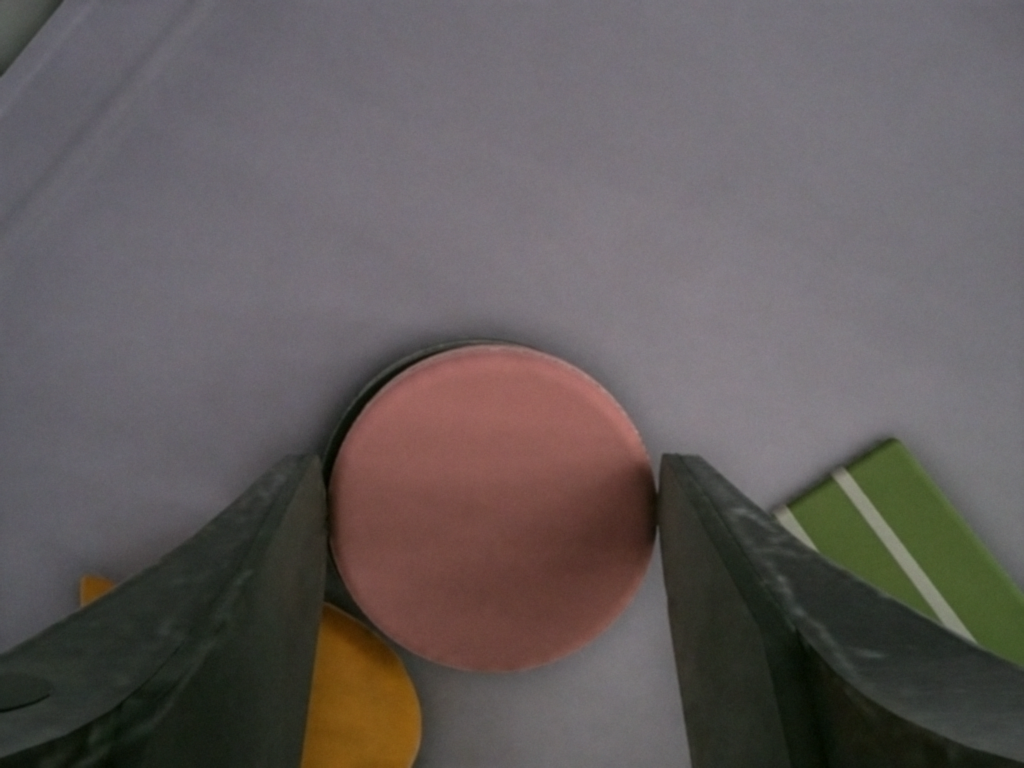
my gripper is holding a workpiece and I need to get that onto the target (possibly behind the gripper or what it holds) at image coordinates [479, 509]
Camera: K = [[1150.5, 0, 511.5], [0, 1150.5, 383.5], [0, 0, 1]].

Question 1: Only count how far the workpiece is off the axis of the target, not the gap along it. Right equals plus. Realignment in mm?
-2.0 mm

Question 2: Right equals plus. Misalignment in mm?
2.0 mm

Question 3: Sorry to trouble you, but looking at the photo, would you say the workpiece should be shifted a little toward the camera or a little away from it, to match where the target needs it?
away

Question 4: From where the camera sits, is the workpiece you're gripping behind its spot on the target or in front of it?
In front
